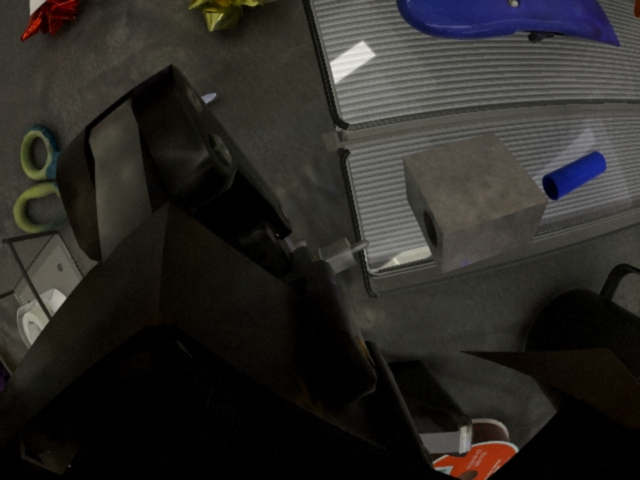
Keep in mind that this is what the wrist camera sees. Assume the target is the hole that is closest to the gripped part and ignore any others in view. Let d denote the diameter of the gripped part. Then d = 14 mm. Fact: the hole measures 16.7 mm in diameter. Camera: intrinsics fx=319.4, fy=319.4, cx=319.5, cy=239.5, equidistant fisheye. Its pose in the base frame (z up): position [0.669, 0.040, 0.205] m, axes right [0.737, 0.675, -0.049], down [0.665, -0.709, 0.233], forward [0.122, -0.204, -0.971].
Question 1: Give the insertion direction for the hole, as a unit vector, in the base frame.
[0.49, 0.87, 0.00]
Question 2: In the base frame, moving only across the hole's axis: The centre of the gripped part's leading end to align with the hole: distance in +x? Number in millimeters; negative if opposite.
2.8
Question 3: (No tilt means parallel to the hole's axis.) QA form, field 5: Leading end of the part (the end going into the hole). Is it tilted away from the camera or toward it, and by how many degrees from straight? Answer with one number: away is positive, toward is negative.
-4°
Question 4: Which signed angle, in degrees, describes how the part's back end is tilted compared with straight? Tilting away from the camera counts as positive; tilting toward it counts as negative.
+4°
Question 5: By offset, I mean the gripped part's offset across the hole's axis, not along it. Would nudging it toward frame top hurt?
Yes
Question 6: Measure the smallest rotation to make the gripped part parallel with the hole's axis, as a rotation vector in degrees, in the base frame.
[-1, 1, -10]
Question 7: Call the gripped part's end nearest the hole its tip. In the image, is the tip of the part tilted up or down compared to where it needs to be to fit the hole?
up
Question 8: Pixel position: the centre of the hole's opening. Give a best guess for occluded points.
(430, 228)
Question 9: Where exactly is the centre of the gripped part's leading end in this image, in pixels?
(368, 241)
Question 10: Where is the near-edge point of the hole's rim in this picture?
(434, 227)
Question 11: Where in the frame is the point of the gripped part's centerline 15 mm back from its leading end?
(337, 257)
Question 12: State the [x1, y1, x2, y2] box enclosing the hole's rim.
[423, 210, 437, 247]
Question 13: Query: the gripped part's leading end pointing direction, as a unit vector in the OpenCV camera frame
[0.88, -0.44, -0.18]
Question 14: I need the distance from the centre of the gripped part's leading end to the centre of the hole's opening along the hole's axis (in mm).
27.6 mm
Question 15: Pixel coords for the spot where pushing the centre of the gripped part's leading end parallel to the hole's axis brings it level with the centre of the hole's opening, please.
(430, 222)
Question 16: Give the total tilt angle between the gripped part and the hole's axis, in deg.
10 degrees
